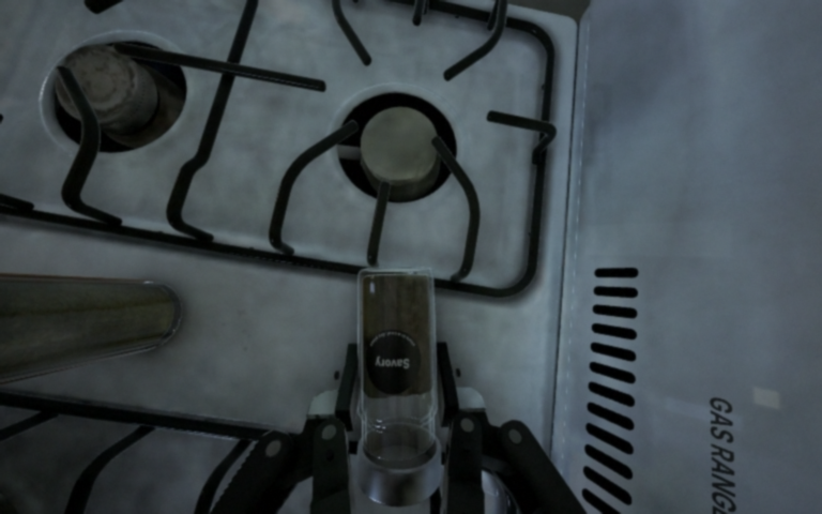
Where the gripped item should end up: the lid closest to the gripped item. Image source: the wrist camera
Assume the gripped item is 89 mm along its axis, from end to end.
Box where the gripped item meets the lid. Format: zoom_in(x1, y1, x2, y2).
zoom_in(280, 184, 610, 514)
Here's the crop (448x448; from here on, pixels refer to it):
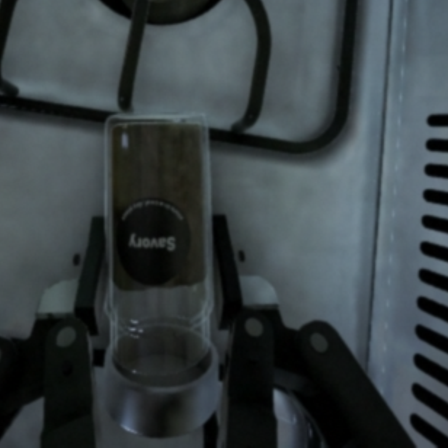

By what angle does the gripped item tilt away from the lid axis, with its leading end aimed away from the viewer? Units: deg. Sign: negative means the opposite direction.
+2.2

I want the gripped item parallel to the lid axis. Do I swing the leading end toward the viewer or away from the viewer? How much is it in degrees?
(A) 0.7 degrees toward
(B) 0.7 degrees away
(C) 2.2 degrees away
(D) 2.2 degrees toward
D

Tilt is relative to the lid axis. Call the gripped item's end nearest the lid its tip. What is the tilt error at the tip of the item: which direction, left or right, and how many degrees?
Right, 3.4°

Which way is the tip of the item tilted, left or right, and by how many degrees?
Right, 3.4 degrees

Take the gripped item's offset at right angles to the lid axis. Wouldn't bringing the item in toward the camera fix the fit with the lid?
No
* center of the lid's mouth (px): [162, 351]
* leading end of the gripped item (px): [160, 340]
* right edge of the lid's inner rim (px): [211, 352]
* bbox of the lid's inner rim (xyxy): [111, 325, 211, 386]
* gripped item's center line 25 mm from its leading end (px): [159, 274]
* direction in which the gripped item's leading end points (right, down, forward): [0.02, 0.99, -0.12]
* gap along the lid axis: 4.8 mm
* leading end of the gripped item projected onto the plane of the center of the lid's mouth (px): [160, 354]
